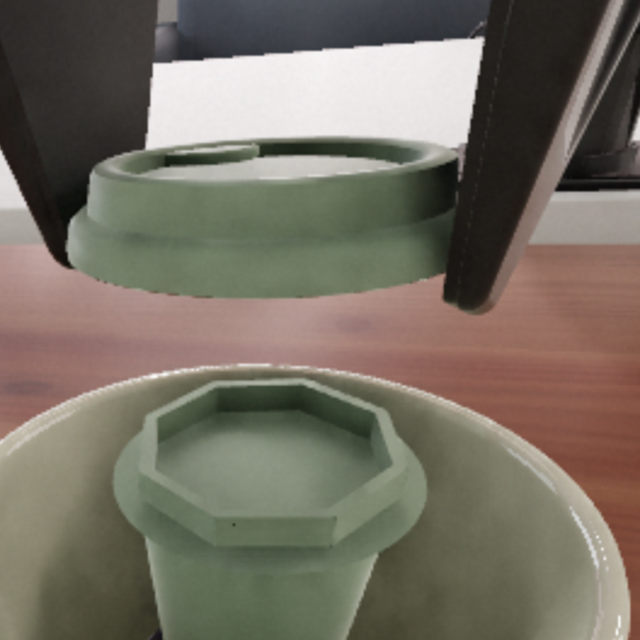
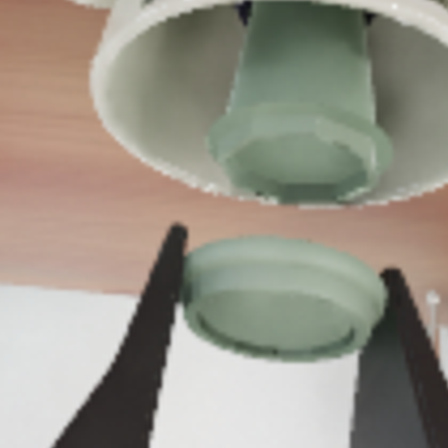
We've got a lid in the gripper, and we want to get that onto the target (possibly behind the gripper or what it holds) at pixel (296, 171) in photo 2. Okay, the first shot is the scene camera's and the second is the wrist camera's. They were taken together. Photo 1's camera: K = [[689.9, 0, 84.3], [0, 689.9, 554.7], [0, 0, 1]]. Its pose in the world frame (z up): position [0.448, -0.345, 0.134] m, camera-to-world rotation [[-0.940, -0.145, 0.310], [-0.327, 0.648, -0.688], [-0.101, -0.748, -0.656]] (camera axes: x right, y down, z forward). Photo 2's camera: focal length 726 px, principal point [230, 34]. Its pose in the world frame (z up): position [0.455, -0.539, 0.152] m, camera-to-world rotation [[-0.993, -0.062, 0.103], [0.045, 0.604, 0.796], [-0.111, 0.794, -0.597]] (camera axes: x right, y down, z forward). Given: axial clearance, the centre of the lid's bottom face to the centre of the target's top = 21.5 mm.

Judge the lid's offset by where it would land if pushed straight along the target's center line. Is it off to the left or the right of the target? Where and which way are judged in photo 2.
left
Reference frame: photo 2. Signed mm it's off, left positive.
1.9 mm
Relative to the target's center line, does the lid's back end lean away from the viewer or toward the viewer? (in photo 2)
Toward
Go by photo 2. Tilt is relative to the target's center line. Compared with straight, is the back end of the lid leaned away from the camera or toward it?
Toward the camera
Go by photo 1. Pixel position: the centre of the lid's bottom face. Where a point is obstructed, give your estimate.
[258, 244]
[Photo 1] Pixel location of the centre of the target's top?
[264, 439]
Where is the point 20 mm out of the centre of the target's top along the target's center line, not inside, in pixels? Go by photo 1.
[279, 258]
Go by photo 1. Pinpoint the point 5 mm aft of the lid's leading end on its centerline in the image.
[263, 184]
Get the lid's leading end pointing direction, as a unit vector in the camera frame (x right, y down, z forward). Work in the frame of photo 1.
[0.06, 0.81, 0.58]
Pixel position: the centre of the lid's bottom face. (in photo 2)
[278, 286]
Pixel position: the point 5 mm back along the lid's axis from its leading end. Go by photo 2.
[276, 315]
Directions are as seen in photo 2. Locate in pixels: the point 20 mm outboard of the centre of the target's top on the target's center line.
[290, 277]
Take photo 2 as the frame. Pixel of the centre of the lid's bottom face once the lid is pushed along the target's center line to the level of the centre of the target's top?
[286, 172]
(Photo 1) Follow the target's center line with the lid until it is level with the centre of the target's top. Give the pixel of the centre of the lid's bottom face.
[246, 440]
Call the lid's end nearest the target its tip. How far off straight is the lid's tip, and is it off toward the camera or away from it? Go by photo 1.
6°, toward the camera
